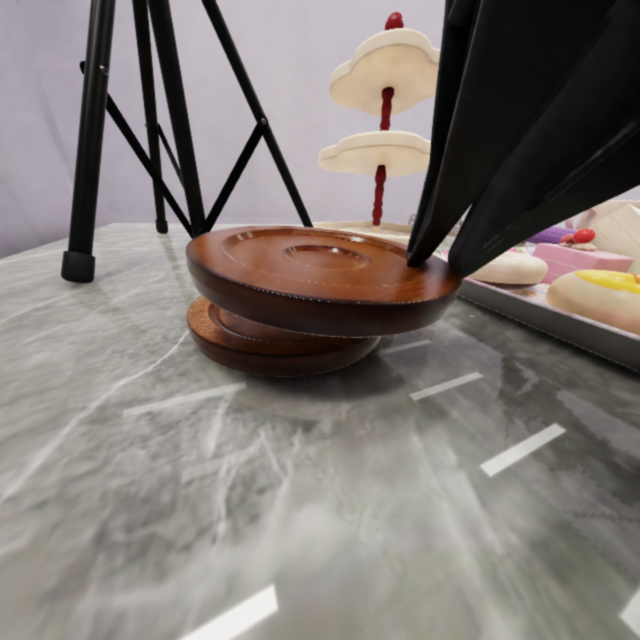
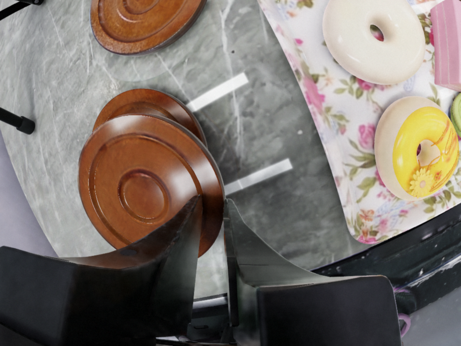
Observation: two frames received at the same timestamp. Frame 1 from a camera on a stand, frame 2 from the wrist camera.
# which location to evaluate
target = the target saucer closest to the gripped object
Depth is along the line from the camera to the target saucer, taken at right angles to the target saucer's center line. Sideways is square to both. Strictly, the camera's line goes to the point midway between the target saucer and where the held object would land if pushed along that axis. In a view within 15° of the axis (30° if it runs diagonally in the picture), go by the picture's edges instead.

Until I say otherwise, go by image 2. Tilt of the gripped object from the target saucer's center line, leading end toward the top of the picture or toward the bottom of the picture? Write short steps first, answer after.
Leading end at (147, 194)
10 mm back along its center line: (140, 200)
If it were straight, that would be at (139, 199)
The difference has a component of 1.0 px toward the bottom of the picture
At about 1.5 px/mm, that's 1.0 / 1.5 = 0.7 mm
Its rear end leans asin(0.7 / 10) = 4° that way, so its leading end points toward the top of the picture
=> up
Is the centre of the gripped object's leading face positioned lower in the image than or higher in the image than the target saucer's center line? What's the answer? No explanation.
lower
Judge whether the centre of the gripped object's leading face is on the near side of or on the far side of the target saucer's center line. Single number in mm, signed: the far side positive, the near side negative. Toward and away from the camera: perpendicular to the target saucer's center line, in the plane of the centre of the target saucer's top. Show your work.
Image 2: leading end at (147, 194), target saucer at (139, 159)
Image 1: leading end at (323, 271), target saucer at (291, 300)
Let g be the gap along the axis, d the offset away from image 2's camera, and s the offset downward in image 2
s ≈ 25.6 mm
In image 2 it looks 4.8 mm out along the axis: 0.58 g + 0.81 d - 0.09 s = 4.8
In image 1 it looks 13.9 mm out along the axis: 0.92 g - 0.11 d - 0.37 s = 13.9
Solving: g = 24.4 mm, d = -8.7 mm
=> -8.7
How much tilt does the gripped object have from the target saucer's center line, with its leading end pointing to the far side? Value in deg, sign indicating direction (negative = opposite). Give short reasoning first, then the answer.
If it were straight, the gripped object would be seen about 38° from end-on
It's seen about 36° from end-on
Its rear end leans 38 - 36 = 2° to the near side, so its leading end points to the far side
=> +2
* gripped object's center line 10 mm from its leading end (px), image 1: (326, 250)
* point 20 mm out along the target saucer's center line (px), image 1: (290, 268)
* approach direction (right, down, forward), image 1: [-0.05, 0.89, 0.46]
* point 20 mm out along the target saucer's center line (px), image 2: (125, 165)
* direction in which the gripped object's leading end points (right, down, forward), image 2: [0.13, -0.32, 0.94]
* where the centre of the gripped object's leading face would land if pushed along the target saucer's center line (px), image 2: (162, 183)
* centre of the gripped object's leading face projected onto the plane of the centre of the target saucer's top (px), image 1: (321, 317)
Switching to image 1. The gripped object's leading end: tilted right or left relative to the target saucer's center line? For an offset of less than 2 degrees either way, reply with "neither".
left
